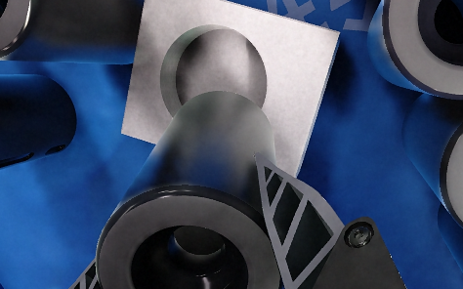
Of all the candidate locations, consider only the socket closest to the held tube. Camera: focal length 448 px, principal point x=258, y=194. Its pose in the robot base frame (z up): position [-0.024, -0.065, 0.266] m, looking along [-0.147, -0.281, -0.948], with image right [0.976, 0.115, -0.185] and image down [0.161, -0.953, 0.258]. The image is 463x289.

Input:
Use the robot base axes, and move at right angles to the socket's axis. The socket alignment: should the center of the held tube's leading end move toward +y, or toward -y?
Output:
+y

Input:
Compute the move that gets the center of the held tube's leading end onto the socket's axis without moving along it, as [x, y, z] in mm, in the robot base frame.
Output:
[-9.8, 27.2, 0.0]

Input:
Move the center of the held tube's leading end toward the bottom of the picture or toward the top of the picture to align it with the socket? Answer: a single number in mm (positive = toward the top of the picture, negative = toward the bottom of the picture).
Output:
28.9

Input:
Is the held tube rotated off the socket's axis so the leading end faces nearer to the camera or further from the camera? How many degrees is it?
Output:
7° further

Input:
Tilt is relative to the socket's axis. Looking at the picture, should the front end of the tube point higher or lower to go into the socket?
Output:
lower

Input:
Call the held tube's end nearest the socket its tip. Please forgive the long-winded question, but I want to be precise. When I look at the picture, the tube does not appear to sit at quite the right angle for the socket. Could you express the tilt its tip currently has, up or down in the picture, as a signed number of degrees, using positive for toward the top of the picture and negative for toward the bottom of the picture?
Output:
+13°

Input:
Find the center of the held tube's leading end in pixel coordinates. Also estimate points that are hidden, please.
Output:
x=221, y=142

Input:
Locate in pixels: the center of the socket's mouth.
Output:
x=212, y=83

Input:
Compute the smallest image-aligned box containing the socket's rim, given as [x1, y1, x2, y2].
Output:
[160, 24, 267, 139]

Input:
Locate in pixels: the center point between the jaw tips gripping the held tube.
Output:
x=202, y=202

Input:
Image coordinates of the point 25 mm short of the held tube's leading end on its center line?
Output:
x=217, y=161

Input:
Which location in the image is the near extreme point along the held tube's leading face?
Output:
x=271, y=126

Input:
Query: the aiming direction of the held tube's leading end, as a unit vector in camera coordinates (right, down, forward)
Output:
[0.00, -0.43, 0.90]

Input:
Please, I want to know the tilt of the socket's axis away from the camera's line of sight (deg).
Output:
16

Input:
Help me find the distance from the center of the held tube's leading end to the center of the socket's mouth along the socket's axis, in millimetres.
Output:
8.9

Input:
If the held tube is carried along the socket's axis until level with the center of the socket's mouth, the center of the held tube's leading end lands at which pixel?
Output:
x=226, y=140
